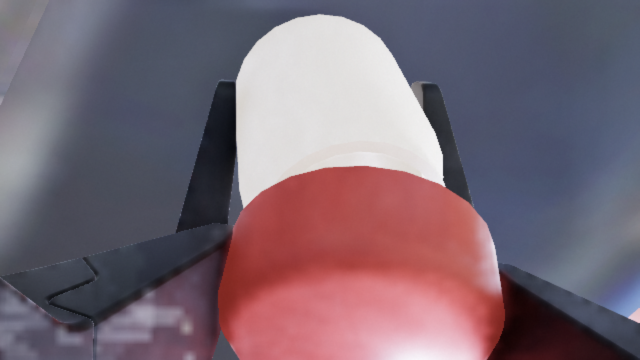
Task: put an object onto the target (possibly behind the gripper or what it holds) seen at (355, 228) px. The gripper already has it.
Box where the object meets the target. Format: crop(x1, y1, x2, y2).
crop(210, 0, 570, 360)
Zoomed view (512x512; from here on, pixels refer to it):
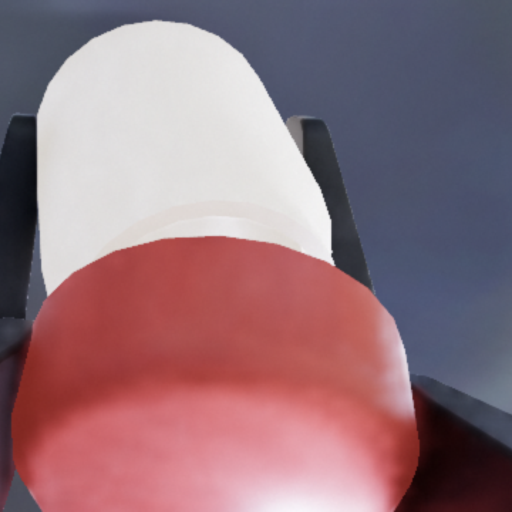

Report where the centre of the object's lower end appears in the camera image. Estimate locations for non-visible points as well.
[213, 371]

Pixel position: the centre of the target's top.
[206, 324]

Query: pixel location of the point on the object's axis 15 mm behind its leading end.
[207, 489]

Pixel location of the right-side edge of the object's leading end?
[405, 358]

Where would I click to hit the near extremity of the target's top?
[174, 205]

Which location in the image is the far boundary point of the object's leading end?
[248, 472]

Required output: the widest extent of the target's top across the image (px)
281 px

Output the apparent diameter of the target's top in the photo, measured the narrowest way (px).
224 px

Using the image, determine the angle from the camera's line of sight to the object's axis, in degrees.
52°

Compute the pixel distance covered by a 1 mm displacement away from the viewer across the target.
6.6

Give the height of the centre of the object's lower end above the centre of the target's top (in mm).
9.2 mm

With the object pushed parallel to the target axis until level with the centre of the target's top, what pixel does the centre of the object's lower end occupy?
[200, 324]

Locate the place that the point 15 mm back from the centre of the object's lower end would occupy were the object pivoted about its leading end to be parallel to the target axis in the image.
[238, 467]

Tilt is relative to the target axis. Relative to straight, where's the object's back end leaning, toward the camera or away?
It's leaning away from the camera.

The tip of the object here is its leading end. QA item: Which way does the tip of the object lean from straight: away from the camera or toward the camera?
The tip leans 10° toward the camera.

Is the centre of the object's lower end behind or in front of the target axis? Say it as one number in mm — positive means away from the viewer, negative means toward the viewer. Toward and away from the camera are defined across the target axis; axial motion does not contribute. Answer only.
-0.3

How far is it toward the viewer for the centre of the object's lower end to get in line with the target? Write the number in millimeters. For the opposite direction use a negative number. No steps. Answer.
-0.3

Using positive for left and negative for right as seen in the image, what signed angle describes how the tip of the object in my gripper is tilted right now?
-14°
